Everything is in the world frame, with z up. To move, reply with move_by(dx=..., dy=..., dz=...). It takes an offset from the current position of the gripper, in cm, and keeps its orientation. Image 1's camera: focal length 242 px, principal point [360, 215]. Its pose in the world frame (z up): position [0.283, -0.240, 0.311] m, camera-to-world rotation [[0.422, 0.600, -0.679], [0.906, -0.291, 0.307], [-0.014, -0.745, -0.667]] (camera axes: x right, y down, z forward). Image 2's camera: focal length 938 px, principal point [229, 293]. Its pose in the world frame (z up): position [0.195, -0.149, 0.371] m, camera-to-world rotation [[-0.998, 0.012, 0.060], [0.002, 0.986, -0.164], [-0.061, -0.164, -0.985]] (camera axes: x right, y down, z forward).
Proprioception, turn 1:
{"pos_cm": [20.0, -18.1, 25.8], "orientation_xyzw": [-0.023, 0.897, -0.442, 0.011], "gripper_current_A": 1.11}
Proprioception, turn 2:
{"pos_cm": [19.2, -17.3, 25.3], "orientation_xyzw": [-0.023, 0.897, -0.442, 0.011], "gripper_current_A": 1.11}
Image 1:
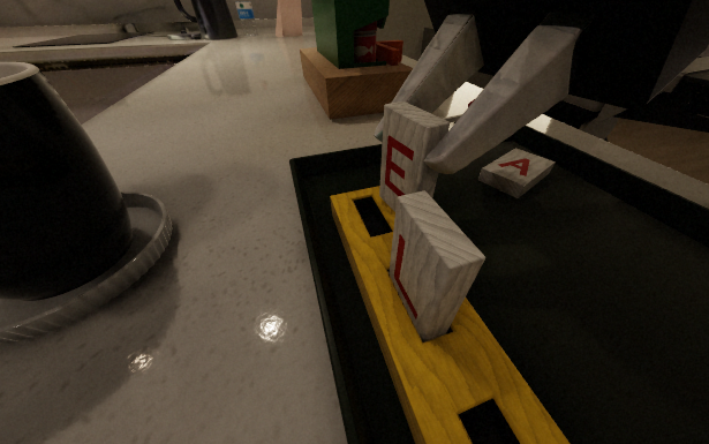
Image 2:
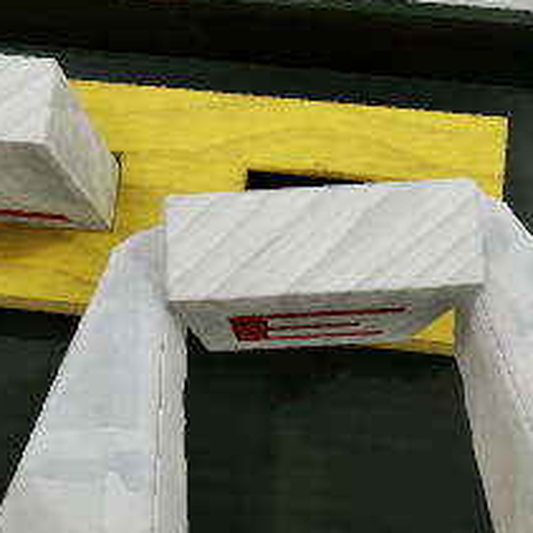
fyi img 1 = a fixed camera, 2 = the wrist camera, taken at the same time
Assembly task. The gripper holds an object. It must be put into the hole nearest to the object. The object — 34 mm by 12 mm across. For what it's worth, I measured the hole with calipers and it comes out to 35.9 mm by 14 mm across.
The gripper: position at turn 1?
[20.0, -18.1, 25.8]

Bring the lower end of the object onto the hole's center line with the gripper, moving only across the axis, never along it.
move_by(dx=-0.7, dy=-1.7, dz=0.0)
